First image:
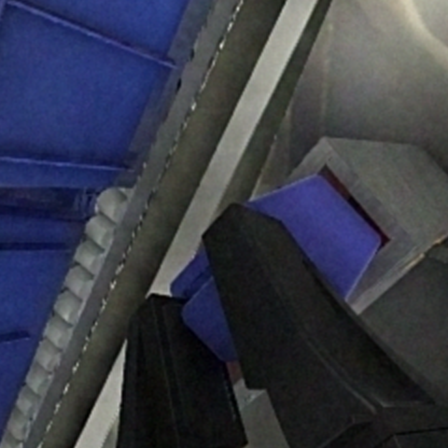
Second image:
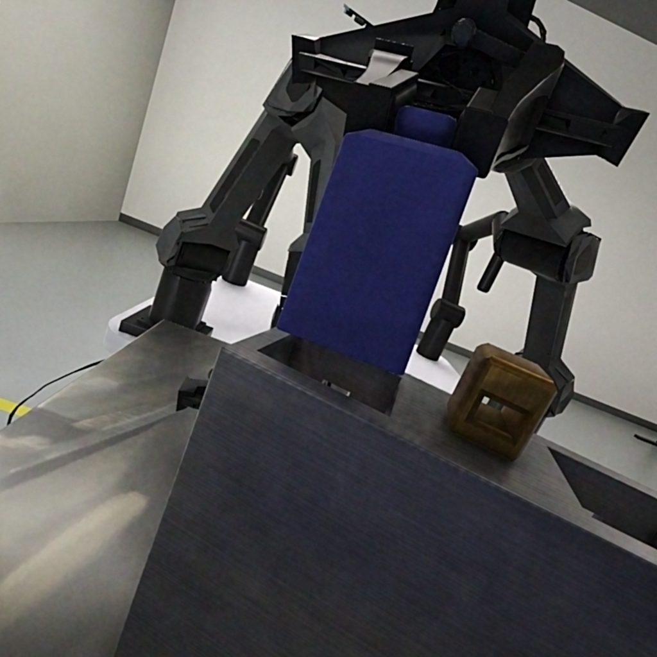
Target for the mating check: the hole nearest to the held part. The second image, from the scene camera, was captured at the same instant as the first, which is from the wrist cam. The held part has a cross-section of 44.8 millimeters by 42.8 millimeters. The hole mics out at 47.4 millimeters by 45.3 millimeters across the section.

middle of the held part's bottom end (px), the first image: x=317, y=239
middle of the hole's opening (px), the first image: x=323, y=235
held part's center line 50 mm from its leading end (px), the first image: x=275, y=275
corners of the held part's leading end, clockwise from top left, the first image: x=316, y=170, x=385, y=240, x=317, y=303, x=253, y=237
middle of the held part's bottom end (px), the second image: x=345, y=350
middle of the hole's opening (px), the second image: x=338, y=365
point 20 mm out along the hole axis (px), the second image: x=359, y=316
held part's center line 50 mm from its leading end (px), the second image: x=392, y=221
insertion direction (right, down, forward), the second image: [-0.37, 0.90, 0.24]
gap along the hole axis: 6 mm
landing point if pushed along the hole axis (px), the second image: x=339, y=365
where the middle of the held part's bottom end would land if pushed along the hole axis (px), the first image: x=323, y=236
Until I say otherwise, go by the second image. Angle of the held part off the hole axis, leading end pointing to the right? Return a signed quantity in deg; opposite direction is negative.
3.4
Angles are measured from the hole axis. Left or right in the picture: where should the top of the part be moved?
Right
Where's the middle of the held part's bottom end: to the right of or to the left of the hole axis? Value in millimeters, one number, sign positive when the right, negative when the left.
0
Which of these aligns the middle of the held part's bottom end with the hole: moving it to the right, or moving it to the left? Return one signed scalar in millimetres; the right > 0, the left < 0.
0
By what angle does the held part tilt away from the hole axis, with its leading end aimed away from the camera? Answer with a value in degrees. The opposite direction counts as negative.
-12.2
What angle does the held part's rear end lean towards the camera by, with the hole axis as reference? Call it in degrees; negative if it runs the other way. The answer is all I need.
-12.2
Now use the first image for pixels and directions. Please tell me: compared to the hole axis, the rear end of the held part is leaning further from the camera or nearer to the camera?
nearer
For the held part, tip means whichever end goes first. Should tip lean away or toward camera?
toward
